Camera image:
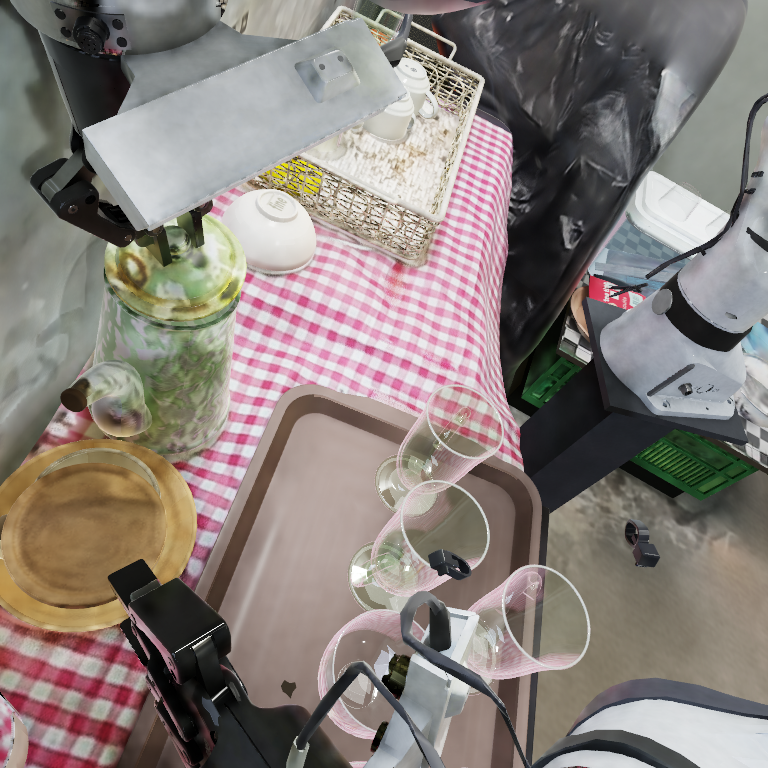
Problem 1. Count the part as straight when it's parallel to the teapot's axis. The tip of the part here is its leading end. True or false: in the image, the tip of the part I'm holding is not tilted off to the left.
True
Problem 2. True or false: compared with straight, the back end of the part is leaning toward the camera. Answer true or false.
true
